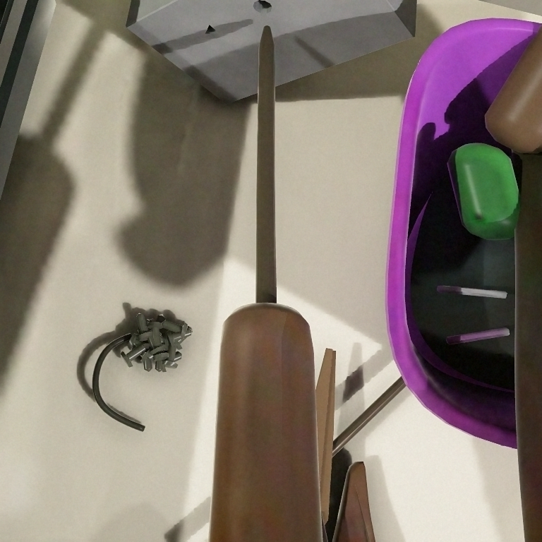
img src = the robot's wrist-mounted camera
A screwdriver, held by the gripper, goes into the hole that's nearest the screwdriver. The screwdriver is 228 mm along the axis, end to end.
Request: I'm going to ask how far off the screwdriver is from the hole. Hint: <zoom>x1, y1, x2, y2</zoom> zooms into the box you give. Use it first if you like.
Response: <zoom>200, 0, 320, 120</zoom>
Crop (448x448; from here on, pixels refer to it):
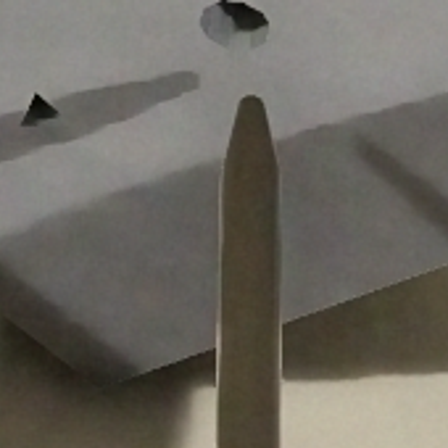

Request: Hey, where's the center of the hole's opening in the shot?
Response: (235, 25)

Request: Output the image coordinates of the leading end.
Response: (251, 105)

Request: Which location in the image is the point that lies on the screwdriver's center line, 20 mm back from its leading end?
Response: (250, 265)

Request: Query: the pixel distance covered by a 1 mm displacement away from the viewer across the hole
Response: 7.8

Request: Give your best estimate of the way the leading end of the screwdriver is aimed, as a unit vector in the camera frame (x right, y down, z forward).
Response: [0.00, -0.88, 0.48]

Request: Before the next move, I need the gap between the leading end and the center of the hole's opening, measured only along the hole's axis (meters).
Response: 0.0060 m

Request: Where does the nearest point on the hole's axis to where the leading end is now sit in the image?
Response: (227, 81)

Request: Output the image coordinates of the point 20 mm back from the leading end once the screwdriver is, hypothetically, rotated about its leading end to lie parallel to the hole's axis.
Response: (225, 293)

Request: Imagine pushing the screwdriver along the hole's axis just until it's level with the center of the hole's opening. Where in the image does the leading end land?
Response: (258, 51)

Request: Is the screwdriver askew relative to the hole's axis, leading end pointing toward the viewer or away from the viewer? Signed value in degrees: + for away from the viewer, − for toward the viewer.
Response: 11.5

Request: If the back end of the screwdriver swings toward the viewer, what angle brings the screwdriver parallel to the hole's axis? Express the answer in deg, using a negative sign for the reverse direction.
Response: -11.5

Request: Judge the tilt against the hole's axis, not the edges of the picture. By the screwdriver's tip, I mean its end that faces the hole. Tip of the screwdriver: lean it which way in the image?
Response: Right

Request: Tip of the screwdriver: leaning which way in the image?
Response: Left

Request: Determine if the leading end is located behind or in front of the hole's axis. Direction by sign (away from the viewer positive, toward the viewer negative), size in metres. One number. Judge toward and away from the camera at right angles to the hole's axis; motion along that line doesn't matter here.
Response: 0.0027

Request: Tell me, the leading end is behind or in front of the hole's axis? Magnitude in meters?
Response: behind, 0.0027 m
